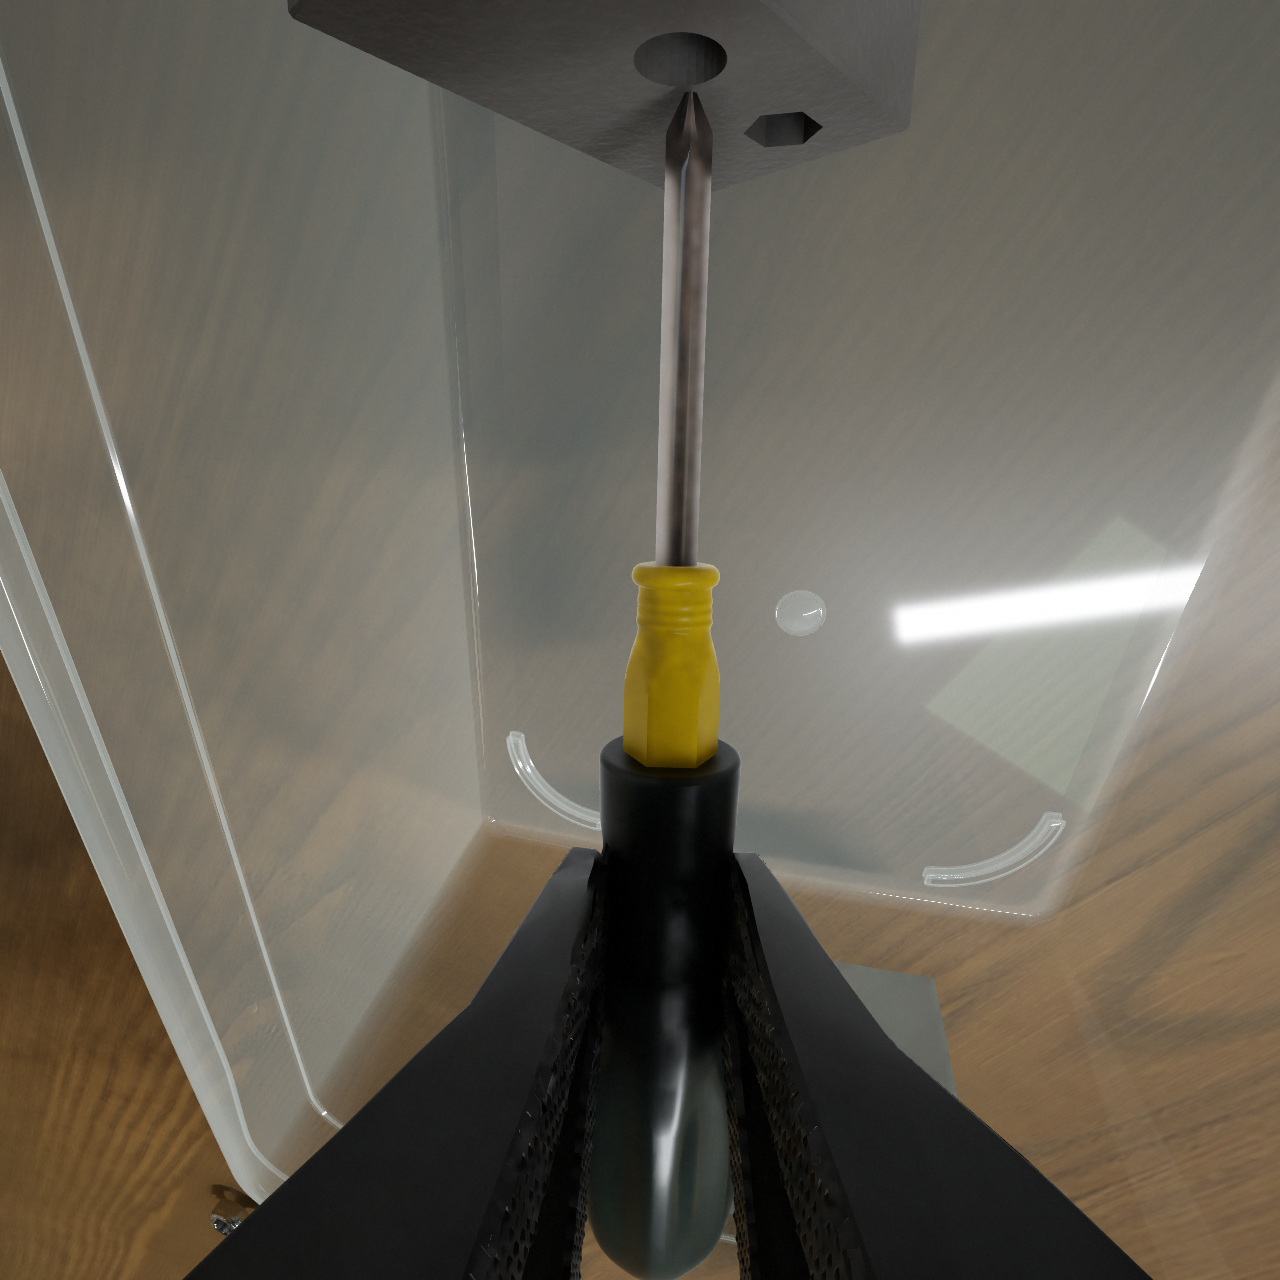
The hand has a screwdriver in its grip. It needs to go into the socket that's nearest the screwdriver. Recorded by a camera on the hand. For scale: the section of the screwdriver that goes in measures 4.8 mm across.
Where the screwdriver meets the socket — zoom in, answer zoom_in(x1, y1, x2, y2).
zoom_in(520, 0, 1030, 510)
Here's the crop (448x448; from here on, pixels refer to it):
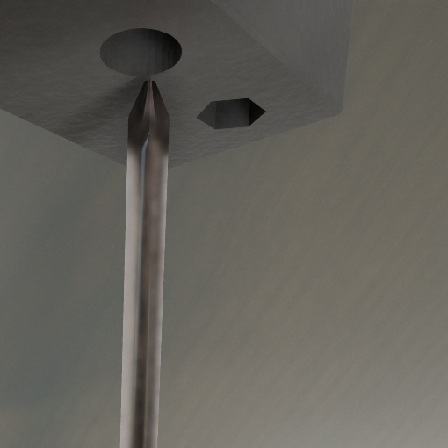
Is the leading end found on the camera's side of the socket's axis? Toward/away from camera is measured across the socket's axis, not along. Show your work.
Leading end at [150, 81], socket at [140, 53]
Gap along the axis ≈ 1.2 mm
Pushed straight in, it lands at [150, 69]
Its miss has a component of 15.5 px away from the camera
Scale that way ≈ 4.98 px/mm
Offset = 15.5 / 4.98 = 3.1 mm
Answer: No
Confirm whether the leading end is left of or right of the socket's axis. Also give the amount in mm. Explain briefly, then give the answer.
Leading end at [150, 81], socket at [140, 53]
Gap along the axis ≈ 1.2 mm
Pushed straight in, it lands at [150, 69]
Its miss has a component of 10.1 px right
Scale that way ≈ 8.83 px/mm
Offset = 10.1 / 8.83 = 1.1 mm
Answer: Right, 1.1 mm
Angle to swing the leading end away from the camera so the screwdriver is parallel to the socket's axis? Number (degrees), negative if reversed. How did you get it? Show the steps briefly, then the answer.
Leading end at [150, 81]
30 mm back along its center line: [141, 351]
If it were straight, that would be at [141, 352]
The difference has a component of 0.4 px towards the camera
At about 0.83 px/mm, that's 0.4 / 0.83 = 0.5 mm
Its tail end leans asin(0.5 / 30) = 1° that way, so its leading end points away from the camera
Answer: -1
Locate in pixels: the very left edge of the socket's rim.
[99, 53]
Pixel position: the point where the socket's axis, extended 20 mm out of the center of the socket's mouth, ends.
[135, 249]
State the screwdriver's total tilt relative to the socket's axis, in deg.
1°
